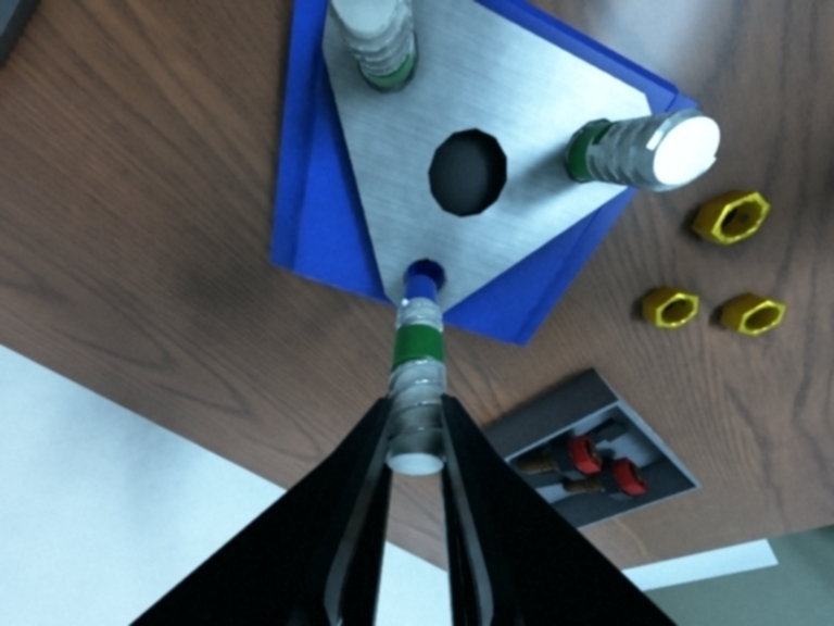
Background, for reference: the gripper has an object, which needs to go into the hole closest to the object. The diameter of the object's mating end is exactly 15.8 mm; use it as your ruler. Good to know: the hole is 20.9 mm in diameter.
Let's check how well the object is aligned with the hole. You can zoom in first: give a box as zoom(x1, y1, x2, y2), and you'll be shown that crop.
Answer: zoom(360, 230, 500, 370)
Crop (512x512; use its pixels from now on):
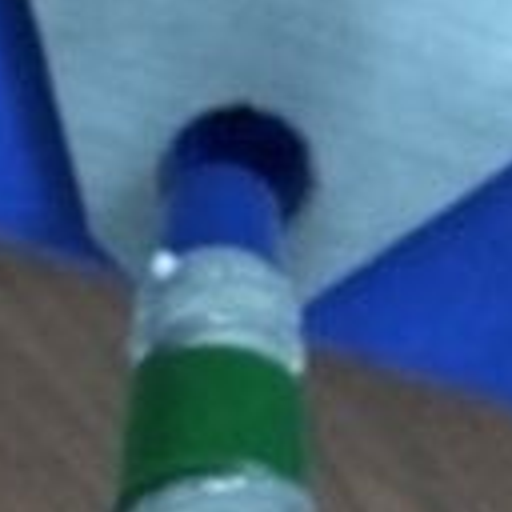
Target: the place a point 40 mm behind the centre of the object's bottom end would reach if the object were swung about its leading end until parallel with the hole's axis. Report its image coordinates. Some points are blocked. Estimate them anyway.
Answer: (217, 359)
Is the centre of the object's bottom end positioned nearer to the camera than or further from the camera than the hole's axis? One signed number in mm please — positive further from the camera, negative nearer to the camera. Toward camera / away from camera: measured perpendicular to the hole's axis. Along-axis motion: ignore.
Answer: 0.9
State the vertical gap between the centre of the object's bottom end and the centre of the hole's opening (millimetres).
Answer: 5.7 mm
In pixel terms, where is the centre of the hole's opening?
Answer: (237, 178)
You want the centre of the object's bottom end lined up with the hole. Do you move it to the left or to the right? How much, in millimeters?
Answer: Right, 2.3 mm
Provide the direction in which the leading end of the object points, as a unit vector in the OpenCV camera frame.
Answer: [0.03, -0.66, 0.75]
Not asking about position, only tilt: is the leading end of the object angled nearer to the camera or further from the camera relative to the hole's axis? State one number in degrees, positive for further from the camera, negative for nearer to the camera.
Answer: -11.1
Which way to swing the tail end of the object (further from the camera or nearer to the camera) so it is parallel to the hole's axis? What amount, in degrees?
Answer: Nearer, 11.1°
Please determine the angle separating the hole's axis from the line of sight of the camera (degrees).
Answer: 23.2°
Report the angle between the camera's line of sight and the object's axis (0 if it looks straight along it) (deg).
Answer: 35.6°
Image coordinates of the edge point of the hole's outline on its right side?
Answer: (315, 178)
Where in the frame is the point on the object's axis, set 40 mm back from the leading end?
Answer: (215, 413)
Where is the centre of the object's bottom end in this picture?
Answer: (221, 200)
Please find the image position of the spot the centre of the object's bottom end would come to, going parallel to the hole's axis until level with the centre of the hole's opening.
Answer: (221, 184)
